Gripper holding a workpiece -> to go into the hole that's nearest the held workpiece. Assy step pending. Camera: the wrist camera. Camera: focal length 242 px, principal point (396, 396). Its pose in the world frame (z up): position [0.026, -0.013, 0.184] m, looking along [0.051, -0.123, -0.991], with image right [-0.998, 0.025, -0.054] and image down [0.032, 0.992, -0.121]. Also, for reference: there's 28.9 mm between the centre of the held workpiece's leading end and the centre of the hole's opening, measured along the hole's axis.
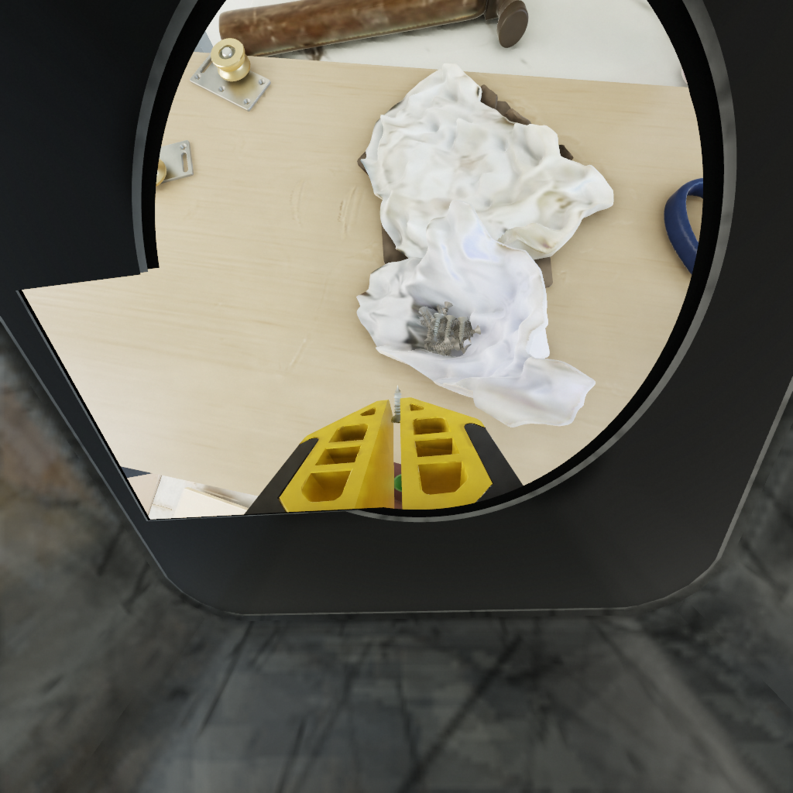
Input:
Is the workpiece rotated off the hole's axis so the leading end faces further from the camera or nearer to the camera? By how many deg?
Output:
Nearer, 11°
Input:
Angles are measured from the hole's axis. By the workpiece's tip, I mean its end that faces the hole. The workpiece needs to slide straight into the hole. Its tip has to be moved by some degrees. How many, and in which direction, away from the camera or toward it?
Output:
11 degrees, away from the camera.
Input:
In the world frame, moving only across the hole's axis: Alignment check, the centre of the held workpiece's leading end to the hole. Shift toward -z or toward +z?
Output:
+z
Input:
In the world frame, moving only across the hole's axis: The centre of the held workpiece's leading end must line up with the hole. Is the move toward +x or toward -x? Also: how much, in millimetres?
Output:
-x, 2.7 mm
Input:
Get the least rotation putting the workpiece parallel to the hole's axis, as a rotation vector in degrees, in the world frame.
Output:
[-11, 1, 2]
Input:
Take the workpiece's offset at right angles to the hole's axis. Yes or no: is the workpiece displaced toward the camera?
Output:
No
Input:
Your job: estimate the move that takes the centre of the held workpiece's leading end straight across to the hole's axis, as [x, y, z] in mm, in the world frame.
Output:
[-2.7, 2.6, 4.7]
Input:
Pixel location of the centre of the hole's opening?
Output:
(406, 482)
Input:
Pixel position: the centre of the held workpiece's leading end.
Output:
(397, 422)
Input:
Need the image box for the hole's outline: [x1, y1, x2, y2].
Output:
[394, 474, 417, 490]
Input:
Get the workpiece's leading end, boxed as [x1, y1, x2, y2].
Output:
[389, 419, 406, 424]
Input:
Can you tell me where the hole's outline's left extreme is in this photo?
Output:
(394, 482)
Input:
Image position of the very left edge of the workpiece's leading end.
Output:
(389, 422)
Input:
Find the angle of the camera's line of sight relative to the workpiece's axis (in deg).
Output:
73°
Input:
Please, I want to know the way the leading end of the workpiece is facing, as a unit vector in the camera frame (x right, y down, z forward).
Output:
[0.01, 0.98, 0.19]
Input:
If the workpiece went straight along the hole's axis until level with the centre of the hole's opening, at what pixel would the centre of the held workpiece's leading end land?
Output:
(400, 474)
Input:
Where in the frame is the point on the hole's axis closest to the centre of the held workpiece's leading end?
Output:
(403, 427)
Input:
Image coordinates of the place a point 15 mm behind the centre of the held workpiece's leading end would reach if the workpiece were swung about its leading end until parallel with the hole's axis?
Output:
(396, 390)
